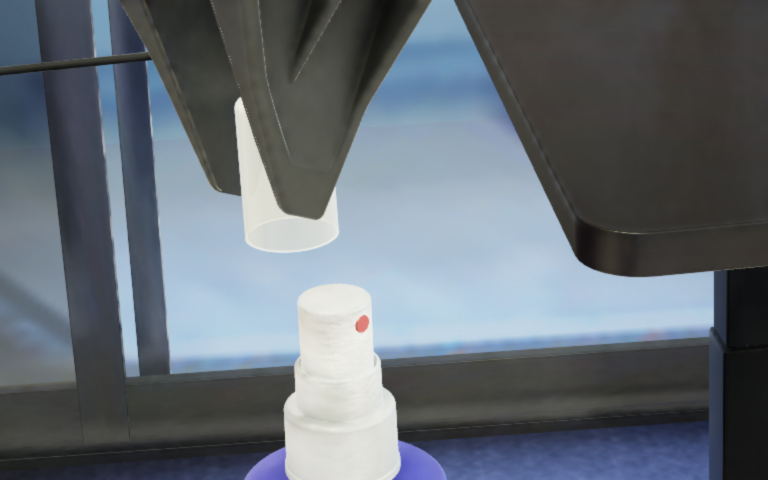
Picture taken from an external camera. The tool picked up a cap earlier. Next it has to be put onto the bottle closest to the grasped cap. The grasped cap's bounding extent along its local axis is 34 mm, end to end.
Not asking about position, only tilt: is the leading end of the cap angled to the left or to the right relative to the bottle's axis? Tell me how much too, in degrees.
1° right

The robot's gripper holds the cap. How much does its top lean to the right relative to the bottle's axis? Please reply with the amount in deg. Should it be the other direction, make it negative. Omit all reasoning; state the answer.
-1

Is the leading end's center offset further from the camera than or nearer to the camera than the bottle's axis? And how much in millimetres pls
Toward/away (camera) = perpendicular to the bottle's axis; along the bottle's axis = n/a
7 mm further

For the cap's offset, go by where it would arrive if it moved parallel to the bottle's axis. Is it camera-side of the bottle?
No.

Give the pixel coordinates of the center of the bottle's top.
(334, 297)

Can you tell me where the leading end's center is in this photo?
(292, 234)

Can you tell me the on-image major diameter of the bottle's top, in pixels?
73

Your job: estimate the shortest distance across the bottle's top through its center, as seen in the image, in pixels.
30

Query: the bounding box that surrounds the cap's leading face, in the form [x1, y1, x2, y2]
[245, 217, 338, 252]

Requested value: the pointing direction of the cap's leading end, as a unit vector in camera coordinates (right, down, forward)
[0.06, 0.92, 0.38]

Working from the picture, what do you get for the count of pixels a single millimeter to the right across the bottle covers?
4.3

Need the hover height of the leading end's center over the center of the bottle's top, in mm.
14

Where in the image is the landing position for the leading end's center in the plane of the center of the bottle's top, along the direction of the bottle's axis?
(295, 287)

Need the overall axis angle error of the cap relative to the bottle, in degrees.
1
